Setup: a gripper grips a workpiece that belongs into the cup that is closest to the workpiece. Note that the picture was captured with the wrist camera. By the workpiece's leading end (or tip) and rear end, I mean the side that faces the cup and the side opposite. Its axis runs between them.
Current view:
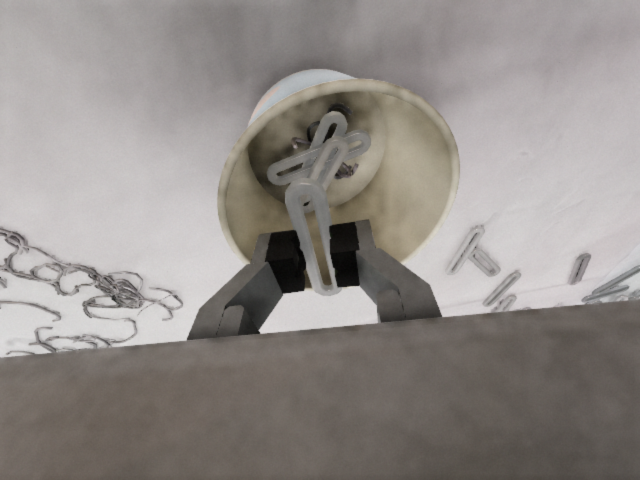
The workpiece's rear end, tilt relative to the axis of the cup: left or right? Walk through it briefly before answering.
Leading end at [318, 244]
10 mm back along its center line: [318, 262]
If it were straight, that would be at [322, 262]
The difference has a component of 4.3 px left
At about 2.69 px/mm, that's 4.3 / 2.69 = 1.6 mm
Its rear end leans asin(1.6 / 10) = 9° that way, so its leading end points right
Answer: left
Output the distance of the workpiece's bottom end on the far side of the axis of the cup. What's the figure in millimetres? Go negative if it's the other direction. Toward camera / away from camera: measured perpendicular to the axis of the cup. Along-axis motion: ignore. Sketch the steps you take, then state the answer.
Leading end at [318, 244], cup at [343, 217]
Gap along the axis ≈ 5.9 mm
Pushed straight in, it lands at [316, 234]
Its miss has a component of 8.6 px away from the camera
Scale that way ≈ 1.87 px/mm
Offset = 8.6 / 1.87 = 4.6 mm
Answer: 4.6
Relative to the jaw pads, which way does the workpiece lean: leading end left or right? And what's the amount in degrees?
0°
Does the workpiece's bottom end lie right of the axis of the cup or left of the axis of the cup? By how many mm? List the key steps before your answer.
Leading end at [318, 244], cup at [343, 217]
Gap along the axis ≈ 5.9 mm
Pushed straight in, it lands at [316, 234]
Its miss has a component of 31.6 px left
Scale that way ≈ 2.45 px/mm
Offset = 31.6 / 2.45 = 12.9 mm
Answer: left, 12.9 mm
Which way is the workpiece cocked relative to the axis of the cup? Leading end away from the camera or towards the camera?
away
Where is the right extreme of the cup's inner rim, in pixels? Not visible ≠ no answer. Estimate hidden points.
[454, 183]
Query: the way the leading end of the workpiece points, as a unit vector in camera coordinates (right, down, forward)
[0.01, -0.66, 0.75]
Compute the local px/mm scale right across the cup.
2.5
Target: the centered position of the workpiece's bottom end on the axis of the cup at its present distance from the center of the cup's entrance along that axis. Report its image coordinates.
[347, 226]
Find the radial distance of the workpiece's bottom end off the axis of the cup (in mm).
13.7 mm
